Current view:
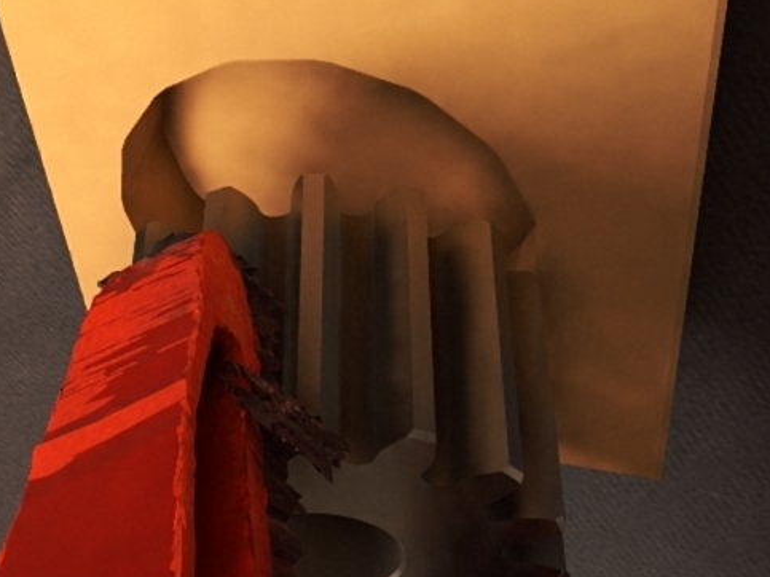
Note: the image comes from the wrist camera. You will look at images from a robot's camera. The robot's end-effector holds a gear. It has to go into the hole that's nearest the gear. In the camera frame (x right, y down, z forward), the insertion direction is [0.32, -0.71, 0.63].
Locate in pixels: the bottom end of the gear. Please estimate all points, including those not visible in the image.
(319, 320)

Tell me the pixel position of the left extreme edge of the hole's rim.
(120, 157)

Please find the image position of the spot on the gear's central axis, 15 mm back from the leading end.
(316, 452)

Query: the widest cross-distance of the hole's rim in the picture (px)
427 px

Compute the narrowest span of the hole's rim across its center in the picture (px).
291 px

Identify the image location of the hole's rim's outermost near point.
(374, 73)

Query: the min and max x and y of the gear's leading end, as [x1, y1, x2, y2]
[104, 172, 540, 437]

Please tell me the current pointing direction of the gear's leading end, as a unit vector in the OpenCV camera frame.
[0.08, -0.77, 0.63]

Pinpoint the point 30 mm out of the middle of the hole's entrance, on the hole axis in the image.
(232, 461)

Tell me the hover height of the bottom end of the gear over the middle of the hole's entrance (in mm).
11 mm

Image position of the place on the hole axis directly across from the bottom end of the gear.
(289, 309)

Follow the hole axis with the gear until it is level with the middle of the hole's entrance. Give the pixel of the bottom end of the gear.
(347, 239)

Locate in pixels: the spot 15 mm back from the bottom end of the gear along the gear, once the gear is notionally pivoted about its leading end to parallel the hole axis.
(276, 441)

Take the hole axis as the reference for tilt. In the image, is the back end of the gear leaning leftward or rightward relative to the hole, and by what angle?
Rightward, 14°

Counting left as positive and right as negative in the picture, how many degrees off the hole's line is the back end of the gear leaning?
-14°

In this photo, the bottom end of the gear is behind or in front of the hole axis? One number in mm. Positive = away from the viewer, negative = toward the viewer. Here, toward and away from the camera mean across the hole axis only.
0

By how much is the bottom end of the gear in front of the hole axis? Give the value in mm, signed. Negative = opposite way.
0

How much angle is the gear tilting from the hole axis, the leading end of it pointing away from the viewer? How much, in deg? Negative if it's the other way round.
0

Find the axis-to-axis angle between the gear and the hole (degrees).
14°
